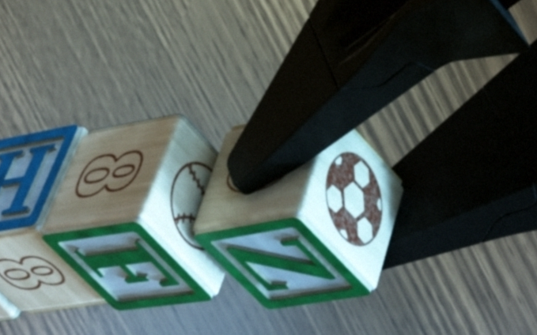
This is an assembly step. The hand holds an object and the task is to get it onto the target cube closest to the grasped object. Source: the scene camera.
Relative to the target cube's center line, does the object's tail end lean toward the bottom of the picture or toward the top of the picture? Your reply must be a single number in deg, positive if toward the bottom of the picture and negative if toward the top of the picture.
-1
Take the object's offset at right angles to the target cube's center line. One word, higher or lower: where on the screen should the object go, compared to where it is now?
higher
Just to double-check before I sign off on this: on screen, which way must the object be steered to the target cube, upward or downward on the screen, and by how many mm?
Upward, 4.4 mm
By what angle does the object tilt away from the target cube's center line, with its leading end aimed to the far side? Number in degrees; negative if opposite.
0
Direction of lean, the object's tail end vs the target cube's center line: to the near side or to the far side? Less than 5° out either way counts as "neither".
neither
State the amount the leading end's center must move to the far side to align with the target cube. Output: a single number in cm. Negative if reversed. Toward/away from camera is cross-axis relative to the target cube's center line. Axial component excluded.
-1.40
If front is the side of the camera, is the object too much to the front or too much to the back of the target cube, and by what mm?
Too much to the back, 14.0 mm.
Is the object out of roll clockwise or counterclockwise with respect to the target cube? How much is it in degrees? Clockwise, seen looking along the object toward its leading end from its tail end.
counterclockwise, 1°
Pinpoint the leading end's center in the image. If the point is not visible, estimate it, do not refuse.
(246, 218)
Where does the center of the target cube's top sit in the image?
(200, 205)
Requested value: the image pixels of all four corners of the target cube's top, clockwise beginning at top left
(182, 110), (258, 192), (218, 301), (137, 220)
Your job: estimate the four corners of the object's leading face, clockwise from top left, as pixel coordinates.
(226, 126), (300, 203), (266, 311), (188, 235)
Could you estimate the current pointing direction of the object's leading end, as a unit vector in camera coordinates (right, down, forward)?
[-0.75, 0.18, 0.63]
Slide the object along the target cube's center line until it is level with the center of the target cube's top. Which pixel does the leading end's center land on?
(243, 219)
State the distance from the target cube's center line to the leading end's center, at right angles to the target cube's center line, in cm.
1.47 cm
